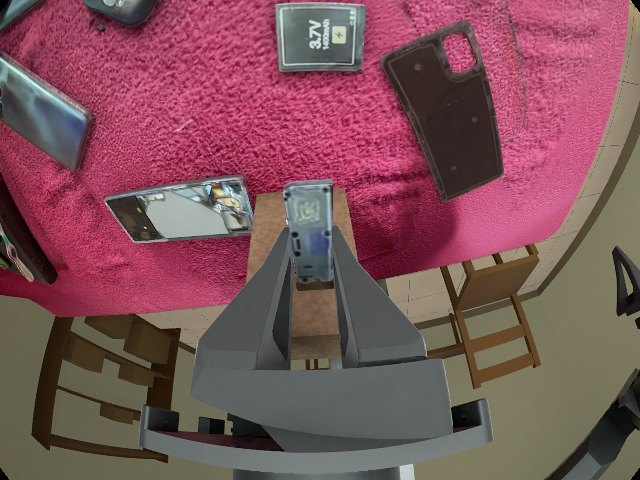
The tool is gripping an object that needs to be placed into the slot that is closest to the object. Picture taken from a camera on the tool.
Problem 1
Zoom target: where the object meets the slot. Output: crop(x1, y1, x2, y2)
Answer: crop(250, 190, 430, 370)
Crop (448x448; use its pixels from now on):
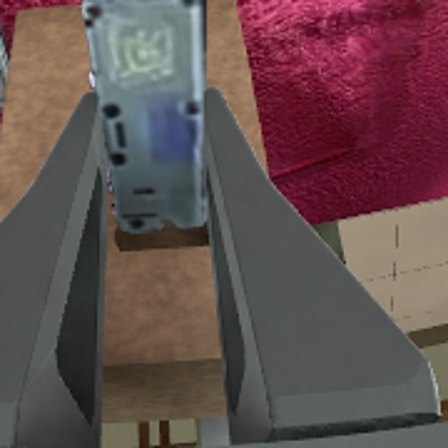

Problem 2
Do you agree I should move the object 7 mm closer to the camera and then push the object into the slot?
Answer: No. That move goes the wrong way. Tilt the object's tail end 9 degrees closer to the camera, pivoting on its leading end. Move the object 7 mm farther from the camera. Then push it straight in.

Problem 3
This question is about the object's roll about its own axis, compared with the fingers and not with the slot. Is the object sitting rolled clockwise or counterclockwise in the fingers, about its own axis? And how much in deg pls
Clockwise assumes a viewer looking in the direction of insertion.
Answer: 0 degrees
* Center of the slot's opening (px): [164, 234]
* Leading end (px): [161, 226]
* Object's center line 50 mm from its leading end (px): [146, 56]
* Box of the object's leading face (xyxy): [122, 216, 200, 235]
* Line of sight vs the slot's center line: 30 degrees
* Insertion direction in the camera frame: [0.03, 0.63, 0.78]
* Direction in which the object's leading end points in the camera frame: [0.04, 0.74, 0.67]
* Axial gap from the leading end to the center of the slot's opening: 16 mm
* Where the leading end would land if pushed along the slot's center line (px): [164, 256]
